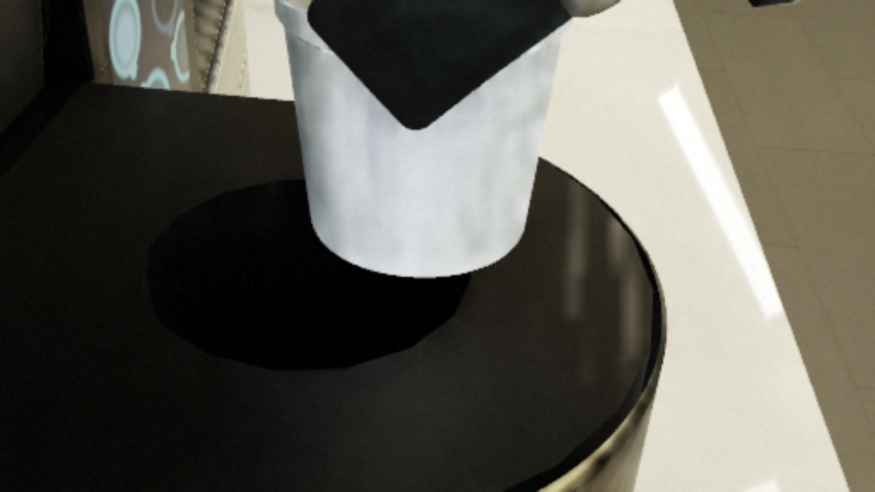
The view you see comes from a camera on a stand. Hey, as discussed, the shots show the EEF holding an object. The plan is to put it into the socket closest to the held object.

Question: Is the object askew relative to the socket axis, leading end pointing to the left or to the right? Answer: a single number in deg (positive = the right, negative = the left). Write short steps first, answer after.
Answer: Leading end at (417, 225)
10 mm back along its center line: (418, 173)
If it were straight, that would be at (420, 174)
The difference has a component of 1.1 px to the left
At about 6.05 px/mm, that's 1.1 / 6.05 = 0.2 mm
Its top leans asin(0.2 / 10) = 1° that way, so its leading end points to the right
So: 1
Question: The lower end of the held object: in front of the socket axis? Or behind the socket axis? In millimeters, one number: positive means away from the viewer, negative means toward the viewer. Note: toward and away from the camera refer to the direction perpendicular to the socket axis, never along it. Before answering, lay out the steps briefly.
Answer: Leading end at (417, 225), socket at (310, 263)
Gap along the axis ≈ 7.8 mm
Pushed straight in, it lands at (416, 261)
Its miss has a component of 2.4 px away from the viewer
Scale that way ≈ 3.37 px/mm
Offset = 2.4 / 3.37 = 0.7 mm
So: 0.7
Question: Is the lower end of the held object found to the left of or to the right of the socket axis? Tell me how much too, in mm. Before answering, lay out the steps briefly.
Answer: Leading end at (417, 225), socket at (310, 263)
Gap along the axis ≈ 7.8 mm
Pushed straight in, it lands at (416, 261)
Its miss has a component of 105.8 px to the right
Scale that way ≈ 5.77 px/mm
Offset = 105.8 / 5.77 = 18.3 mm
So: 18.3 mm right
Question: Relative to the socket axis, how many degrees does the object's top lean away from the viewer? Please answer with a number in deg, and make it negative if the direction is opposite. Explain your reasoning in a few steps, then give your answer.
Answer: Leading end at (417, 225)
10 mm back along its center line: (418, 173)
If it were straight, that would be at (420, 174)
The difference has a component of 1.0 px away from the viewer
At about 3.14 px/mm, that's 1.0 / 3.14 = 0.3 mm
Its top leans asin(0.3 / 10) = 2° that way, so its leading end points toward the viewer
So: 2
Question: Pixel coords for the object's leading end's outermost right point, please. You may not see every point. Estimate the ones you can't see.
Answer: (521, 224)
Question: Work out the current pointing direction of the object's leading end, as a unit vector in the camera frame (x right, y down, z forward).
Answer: [-0.03, 0.84, 0.55]
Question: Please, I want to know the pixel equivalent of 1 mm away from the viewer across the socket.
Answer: 3.4
